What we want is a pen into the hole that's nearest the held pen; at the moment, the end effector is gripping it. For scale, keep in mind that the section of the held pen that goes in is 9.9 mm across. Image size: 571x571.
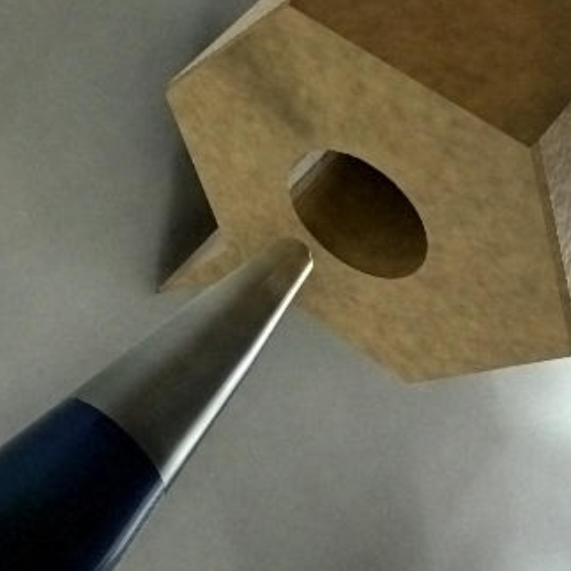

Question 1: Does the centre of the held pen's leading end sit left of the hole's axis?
yes

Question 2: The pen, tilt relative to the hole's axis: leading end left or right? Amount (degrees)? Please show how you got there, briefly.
Leading end at (299, 250)
20 mm back along its center line: (95, 460)
If it were straight, that would be at (103, 464)
The difference has a component of 8.7 px left
At about 17.03 px/mm, that's 8.7 / 17.03 = 0.5 mm
Its tail end leans asin(0.5 / 20) = 1° that way, so its leading end points right
=> right, 1 degree

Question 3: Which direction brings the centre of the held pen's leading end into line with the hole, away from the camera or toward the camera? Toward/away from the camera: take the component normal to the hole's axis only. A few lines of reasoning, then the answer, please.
Leading end at (299, 250), hole at (355, 215)
Gap along the axis ≈ 5.8 mm
Pushed straight in, it lands at (348, 197)
Its miss has a component of 9.8 px toward the camera
Scale that way ≈ 8.58 px/mm
Offset = 9.8 / 8.58 = 1.1 mm
=> away
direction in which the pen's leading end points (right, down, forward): [0.67, -0.62, 0.41]
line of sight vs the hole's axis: 55 degrees
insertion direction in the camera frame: [0.64, -0.63, 0.43]
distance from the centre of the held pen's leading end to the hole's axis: 1.6 mm
